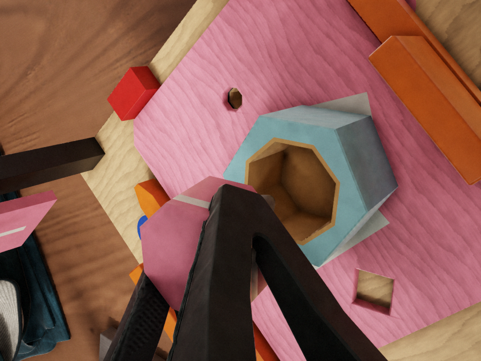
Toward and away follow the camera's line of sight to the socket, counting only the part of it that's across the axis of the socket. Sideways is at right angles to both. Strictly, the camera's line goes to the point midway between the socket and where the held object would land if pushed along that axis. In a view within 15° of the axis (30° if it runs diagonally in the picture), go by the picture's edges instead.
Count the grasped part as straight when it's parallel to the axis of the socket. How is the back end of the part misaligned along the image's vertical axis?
Tilted down

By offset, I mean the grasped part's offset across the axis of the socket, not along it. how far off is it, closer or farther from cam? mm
closer, 1.5 mm

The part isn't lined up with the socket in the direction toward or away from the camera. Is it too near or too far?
Too near

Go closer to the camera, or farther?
Farther.
